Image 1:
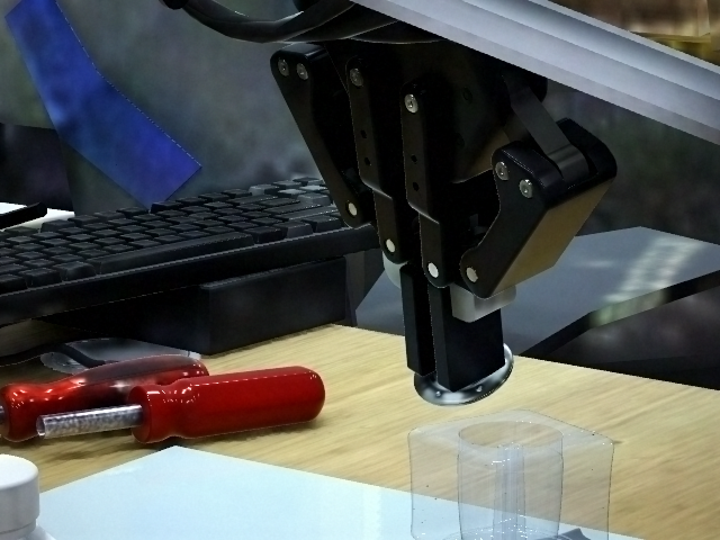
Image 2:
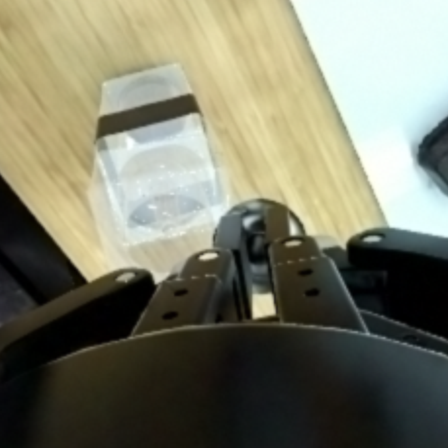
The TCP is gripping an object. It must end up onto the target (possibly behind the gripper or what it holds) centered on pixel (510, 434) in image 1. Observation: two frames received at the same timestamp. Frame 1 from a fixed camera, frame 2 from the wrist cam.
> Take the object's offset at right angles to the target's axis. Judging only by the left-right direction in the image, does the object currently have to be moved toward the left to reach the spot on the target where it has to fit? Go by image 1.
No
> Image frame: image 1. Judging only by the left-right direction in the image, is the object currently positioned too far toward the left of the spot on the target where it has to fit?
Yes
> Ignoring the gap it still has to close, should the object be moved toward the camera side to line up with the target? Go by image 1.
Yes
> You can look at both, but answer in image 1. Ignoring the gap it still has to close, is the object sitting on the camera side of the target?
No
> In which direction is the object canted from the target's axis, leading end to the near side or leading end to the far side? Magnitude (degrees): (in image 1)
27° to the far side
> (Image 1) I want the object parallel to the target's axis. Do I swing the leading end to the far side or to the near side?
near side
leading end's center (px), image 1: (463, 371)
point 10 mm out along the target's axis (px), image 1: (511, 401)
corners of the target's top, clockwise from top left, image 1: (402, 428), (524, 406), (619, 439), (495, 463)
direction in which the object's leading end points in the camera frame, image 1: [0.28, 0.75, 0.59]
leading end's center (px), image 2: (260, 246)
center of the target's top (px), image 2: (170, 235)
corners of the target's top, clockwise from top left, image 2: (84, 188), (228, 162), (243, 275), (116, 303)
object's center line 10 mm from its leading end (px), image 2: (259, 249)
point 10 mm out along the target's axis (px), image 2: (172, 250)
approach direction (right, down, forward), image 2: [-0.22, -0.42, 0.88]
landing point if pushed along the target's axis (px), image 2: (251, 227)
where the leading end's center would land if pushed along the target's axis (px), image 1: (463, 412)
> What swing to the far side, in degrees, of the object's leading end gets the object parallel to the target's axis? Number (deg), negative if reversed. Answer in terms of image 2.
-30
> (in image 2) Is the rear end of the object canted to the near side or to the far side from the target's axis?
near side
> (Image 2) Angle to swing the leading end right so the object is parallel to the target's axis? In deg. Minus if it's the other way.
-8
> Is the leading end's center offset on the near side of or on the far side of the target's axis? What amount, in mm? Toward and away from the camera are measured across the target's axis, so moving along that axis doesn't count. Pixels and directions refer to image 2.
6.4 mm to the far side
